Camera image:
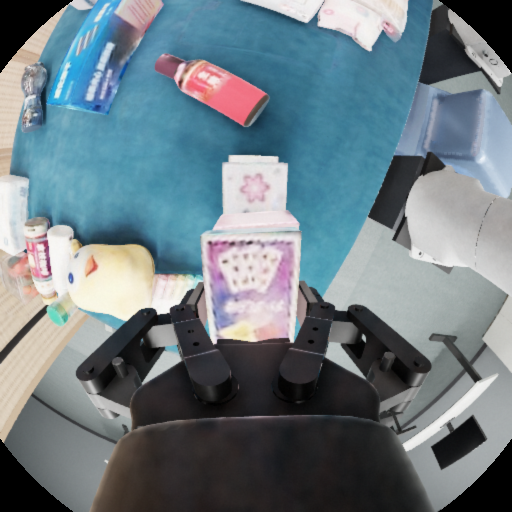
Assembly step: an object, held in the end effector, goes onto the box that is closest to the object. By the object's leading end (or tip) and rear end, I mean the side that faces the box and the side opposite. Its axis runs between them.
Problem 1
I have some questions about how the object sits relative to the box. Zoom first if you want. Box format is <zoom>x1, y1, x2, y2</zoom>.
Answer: <zoom>120, 160, 370, 410</zoom>
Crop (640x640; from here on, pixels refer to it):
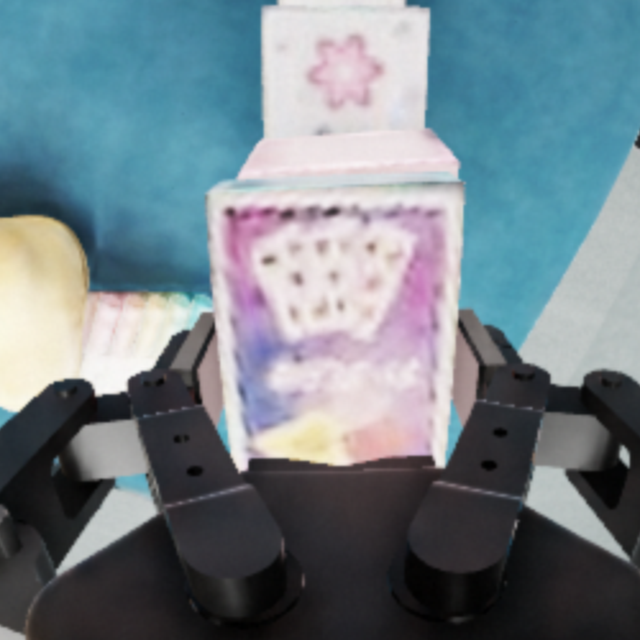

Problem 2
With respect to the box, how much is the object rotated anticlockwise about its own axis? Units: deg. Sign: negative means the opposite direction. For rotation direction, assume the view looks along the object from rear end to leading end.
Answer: 0

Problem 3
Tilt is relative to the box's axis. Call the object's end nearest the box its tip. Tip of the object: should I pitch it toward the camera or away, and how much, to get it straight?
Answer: Toward, 8°

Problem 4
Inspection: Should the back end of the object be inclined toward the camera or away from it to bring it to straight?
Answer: The back end should be inclined 8° away from the camera.

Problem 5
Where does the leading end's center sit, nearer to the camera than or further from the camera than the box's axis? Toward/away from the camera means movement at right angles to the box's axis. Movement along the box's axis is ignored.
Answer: Nearer

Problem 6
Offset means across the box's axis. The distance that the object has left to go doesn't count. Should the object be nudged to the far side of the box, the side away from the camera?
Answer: Yes

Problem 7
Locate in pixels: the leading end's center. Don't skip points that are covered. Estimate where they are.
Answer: (335, 336)

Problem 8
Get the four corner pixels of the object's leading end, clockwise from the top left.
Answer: (218, 174), (450, 172), (432, 463), (243, 466)

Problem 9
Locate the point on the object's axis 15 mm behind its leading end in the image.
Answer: (336, 360)

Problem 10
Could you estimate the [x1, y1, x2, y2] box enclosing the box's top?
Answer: [224, 161, 461, 431]

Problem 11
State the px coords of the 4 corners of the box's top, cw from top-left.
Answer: (224, 162), (461, 161), (435, 429), (250, 431)

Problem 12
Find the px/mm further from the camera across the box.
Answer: 2.7

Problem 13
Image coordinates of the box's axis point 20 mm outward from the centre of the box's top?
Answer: (343, 349)

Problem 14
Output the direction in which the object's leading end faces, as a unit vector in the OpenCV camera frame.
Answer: [-0.03, -0.26, 0.96]

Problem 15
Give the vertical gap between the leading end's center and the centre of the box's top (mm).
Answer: 18 mm

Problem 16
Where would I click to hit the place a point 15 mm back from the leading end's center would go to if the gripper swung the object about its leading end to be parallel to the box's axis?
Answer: (336, 366)

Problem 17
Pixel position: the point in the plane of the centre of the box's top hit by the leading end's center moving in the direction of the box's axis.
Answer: (335, 306)

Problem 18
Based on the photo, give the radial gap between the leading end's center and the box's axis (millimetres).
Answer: 4 mm
